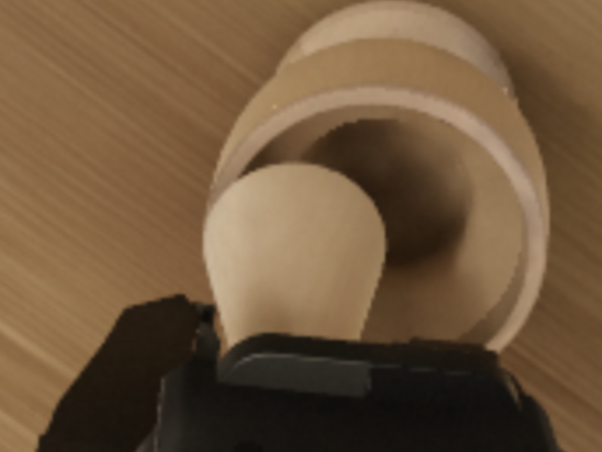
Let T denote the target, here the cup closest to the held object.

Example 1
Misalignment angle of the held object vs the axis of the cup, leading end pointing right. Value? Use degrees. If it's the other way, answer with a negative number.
-5
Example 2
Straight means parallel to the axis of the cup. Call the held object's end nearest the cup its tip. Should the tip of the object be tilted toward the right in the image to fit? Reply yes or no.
yes
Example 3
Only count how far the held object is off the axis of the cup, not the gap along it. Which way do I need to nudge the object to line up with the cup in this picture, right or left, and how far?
Right, 10.7 mm
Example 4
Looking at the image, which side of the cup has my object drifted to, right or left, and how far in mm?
Left, 10.7 mm
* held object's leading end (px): (294, 244)
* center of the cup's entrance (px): (372, 249)
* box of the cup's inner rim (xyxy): [221, 105, 527, 385]
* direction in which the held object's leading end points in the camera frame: [0.08, -0.47, 0.88]
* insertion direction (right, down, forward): [0.17, -0.39, 0.90]
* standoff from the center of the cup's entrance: 3.6 mm
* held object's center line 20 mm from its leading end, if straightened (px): (280, 305)
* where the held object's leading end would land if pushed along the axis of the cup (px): (296, 234)
